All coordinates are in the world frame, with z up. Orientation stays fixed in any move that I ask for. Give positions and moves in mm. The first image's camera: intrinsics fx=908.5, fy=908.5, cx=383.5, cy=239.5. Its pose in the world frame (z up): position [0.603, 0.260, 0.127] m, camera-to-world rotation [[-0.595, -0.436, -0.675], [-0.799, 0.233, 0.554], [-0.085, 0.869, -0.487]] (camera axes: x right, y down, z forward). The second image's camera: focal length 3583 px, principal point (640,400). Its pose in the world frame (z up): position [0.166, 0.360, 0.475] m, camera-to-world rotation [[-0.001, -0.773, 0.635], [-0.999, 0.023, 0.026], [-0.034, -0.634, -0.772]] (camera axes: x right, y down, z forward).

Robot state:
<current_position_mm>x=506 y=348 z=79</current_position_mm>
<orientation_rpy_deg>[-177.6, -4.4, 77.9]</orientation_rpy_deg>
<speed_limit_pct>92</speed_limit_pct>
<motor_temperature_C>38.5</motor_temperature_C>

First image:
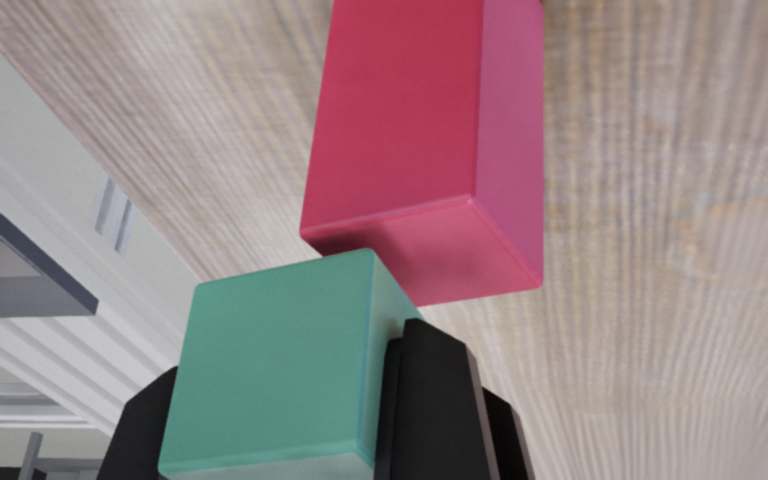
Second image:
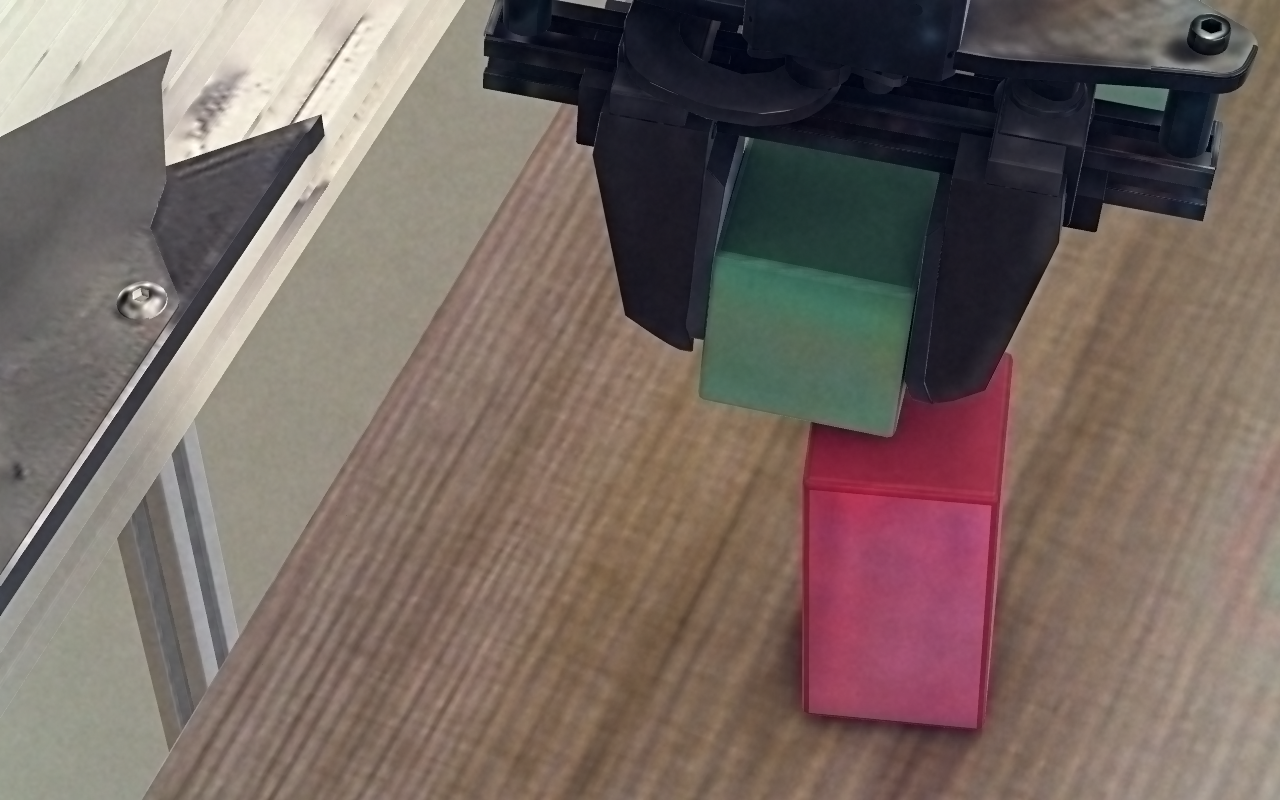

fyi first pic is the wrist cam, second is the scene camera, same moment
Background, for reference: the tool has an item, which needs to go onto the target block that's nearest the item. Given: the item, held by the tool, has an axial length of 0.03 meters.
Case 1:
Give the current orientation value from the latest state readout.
[-177.6, -4.4, 77.9]

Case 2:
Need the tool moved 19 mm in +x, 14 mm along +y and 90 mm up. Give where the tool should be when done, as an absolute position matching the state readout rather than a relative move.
x=525 y=362 z=169

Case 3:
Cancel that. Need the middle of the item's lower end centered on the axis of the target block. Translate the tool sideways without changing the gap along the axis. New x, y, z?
x=500 y=334 z=79
